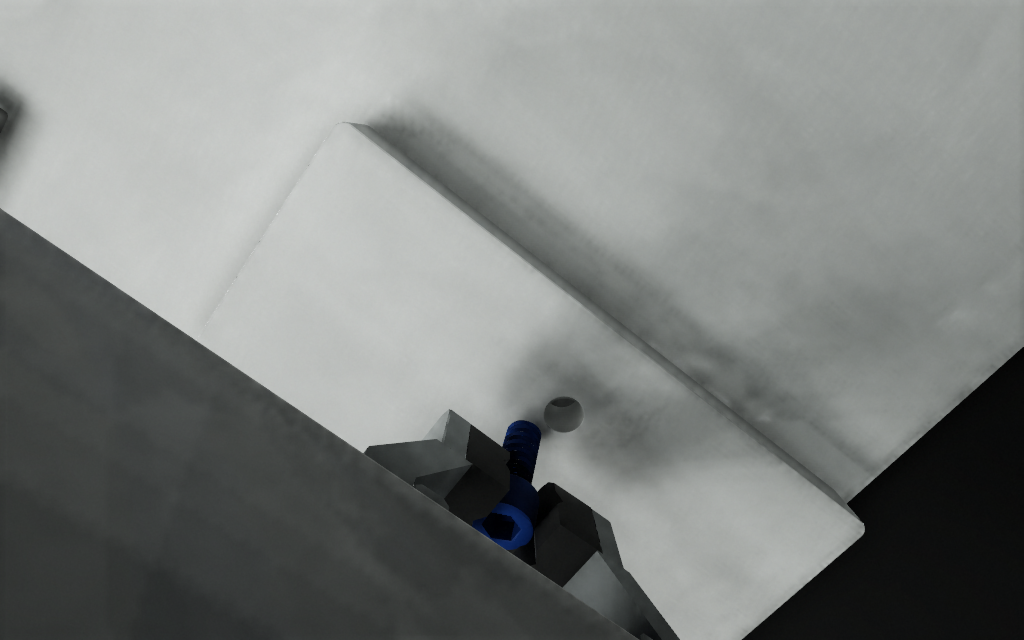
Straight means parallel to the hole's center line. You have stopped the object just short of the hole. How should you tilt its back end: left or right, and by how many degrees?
Right, 8°

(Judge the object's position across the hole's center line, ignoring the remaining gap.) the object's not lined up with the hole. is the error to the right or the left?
to the left

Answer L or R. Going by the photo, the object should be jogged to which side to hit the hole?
R

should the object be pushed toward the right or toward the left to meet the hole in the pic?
toward the right

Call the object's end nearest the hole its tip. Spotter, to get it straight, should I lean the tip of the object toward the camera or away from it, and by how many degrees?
Away from the camera, 11°

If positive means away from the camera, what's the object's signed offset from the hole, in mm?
+3.3 mm

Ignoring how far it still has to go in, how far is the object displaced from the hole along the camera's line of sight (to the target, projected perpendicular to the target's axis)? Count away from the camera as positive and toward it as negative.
+3.3 mm
